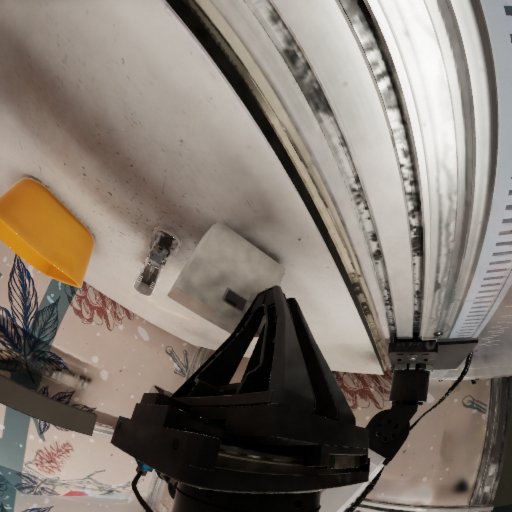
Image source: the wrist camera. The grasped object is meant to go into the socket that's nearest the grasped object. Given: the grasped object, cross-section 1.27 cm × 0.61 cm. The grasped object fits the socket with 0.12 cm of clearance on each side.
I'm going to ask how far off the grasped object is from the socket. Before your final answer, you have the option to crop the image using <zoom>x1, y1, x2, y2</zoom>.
<zoom>210, 260, 320, 370</zoom>
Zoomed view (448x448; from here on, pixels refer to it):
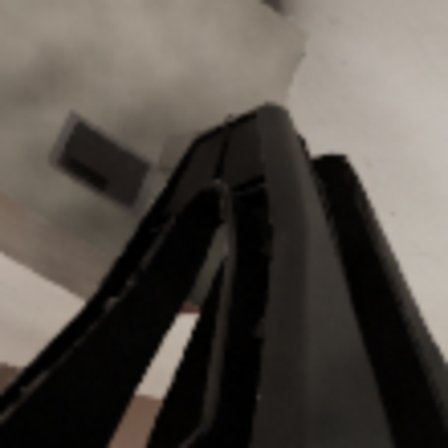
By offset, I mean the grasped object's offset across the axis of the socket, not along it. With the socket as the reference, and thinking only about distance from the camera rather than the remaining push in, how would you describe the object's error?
Further from the camera than the target
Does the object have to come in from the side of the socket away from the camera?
Yes
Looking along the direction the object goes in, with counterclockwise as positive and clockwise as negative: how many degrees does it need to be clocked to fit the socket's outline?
-5.7°
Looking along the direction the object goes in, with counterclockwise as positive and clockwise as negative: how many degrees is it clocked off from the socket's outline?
5.7°
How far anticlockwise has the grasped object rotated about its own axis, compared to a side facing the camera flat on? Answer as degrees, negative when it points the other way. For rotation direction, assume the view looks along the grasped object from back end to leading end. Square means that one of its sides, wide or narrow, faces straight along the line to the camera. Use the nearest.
-29.5
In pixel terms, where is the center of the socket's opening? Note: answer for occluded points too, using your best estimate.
(104, 164)
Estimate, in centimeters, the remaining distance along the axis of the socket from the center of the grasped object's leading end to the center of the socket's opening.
1.4 cm
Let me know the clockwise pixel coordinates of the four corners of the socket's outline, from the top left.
(77, 119), (150, 166), (131, 209), (56, 163)
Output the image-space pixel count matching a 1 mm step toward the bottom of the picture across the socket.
6.0
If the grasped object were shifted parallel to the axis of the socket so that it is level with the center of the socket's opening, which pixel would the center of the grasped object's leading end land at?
(147, 183)
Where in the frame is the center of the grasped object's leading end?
(191, 170)
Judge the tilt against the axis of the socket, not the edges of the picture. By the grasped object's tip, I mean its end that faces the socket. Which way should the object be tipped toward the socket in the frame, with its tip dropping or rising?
dropping
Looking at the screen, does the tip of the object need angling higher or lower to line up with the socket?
Lower
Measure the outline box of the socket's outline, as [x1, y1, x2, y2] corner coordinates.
[56, 119, 150, 209]
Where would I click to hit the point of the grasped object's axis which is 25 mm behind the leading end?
(307, 158)
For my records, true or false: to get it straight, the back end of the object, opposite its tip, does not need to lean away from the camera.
True
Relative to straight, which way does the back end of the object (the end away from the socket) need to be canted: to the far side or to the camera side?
Camera side
